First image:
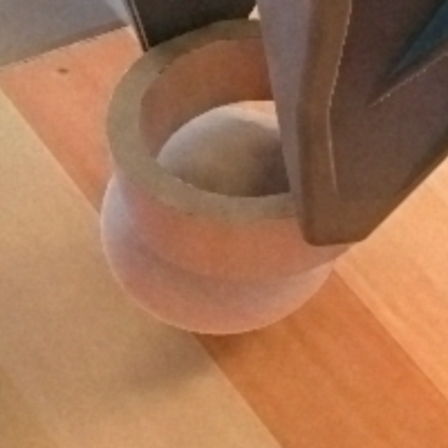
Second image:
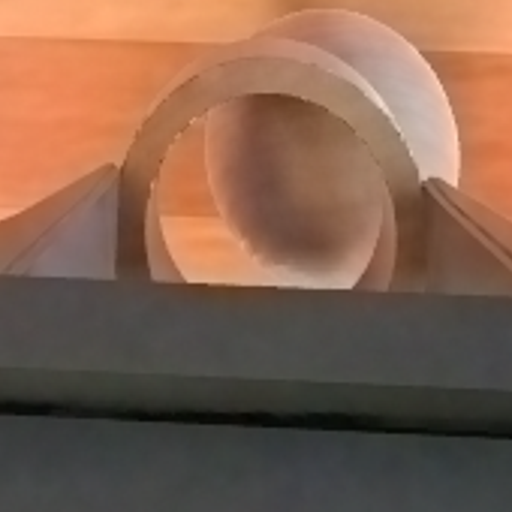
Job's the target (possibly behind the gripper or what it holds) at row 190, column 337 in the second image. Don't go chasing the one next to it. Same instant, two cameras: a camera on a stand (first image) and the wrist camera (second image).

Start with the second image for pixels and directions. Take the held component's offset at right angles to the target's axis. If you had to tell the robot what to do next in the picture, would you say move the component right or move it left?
I'd say move it right.

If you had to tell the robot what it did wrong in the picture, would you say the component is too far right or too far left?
I'd say it's too far left.

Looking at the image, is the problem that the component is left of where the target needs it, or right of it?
It's left of it.

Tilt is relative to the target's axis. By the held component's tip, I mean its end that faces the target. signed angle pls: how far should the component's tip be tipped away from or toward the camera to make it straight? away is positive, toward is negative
-4°

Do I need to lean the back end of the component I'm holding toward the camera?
No.

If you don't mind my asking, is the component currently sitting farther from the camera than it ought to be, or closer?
closer

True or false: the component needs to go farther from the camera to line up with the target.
True
